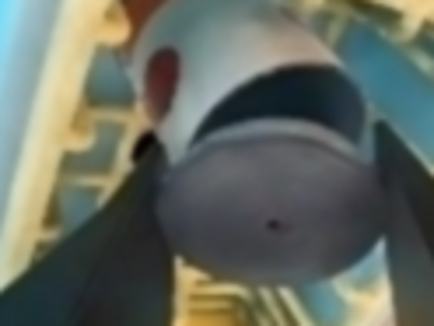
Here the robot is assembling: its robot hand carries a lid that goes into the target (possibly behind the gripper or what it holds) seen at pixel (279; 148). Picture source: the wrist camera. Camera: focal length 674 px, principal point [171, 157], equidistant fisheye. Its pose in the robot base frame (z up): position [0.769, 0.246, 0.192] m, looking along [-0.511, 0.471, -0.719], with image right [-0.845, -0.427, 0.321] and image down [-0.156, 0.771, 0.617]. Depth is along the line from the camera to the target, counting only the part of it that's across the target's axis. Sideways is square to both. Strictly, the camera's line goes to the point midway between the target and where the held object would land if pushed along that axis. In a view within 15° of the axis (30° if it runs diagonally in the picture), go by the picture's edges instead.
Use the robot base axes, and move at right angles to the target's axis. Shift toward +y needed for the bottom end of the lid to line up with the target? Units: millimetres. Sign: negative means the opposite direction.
-4.2

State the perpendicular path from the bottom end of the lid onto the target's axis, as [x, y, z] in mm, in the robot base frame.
[-5.7, -4.2, 0.0]

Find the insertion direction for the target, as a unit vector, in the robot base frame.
[0.00, 0.00, -1.00]

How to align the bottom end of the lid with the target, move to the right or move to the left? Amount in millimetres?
right, 6.6 mm

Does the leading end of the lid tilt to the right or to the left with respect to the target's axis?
right
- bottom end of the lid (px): [272, 195]
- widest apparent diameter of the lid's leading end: 204 px
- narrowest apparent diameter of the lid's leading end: 140 px
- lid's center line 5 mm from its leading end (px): [273, 213]
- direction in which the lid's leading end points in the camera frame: [0.09, -0.69, 0.72]
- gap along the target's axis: 11.7 mm
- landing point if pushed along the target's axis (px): [249, 159]
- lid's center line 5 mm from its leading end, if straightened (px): [283, 211]
